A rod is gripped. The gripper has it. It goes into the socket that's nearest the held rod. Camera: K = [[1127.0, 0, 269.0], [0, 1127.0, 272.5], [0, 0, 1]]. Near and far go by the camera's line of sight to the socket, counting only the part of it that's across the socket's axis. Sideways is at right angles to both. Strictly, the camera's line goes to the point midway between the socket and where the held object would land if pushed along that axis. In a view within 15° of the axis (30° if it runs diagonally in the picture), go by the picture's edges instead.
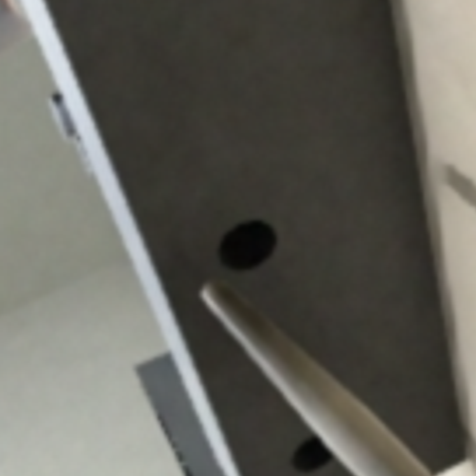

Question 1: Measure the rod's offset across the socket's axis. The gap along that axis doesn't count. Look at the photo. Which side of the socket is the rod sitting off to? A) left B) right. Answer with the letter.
A
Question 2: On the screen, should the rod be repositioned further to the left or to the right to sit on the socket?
It should be repositioned further to the right.
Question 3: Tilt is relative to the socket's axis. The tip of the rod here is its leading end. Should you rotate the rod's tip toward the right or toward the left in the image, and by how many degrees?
Toward the right, 7°
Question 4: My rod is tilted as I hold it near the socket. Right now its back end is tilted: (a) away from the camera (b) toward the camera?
b
